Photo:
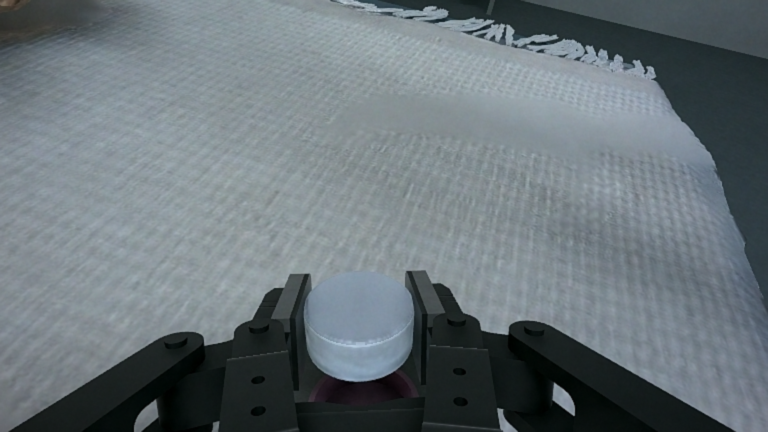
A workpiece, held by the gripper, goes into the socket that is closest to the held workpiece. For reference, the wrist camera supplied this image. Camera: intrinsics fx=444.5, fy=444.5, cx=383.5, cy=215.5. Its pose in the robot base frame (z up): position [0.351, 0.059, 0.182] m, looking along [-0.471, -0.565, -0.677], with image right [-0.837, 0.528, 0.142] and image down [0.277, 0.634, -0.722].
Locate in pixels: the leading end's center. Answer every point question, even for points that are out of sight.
(360, 341)

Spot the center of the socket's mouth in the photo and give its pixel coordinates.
(363, 403)

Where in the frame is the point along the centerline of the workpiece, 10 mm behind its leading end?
(359, 318)

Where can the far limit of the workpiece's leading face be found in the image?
(357, 305)

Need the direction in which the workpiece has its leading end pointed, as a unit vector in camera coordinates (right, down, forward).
[-0.01, 0.87, 0.50]

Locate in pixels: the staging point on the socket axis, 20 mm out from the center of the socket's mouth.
(361, 362)

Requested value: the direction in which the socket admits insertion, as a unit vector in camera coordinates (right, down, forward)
[0.02, 0.88, 0.48]

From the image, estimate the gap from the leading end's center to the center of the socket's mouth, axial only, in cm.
2.73

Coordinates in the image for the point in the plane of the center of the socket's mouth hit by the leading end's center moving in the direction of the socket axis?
(363, 397)

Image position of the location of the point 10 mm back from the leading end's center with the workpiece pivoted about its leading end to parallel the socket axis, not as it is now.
(358, 317)

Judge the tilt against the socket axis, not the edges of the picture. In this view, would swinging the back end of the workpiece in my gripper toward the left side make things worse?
No

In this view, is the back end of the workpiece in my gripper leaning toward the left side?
No

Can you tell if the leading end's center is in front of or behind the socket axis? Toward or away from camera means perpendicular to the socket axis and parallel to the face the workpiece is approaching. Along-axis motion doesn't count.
behind

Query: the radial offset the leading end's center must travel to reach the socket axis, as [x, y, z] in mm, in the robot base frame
[1.2, 2.2, 0.7]

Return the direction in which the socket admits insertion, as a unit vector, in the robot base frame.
[0.00, 0.29, -0.96]

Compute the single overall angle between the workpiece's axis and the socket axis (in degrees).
2
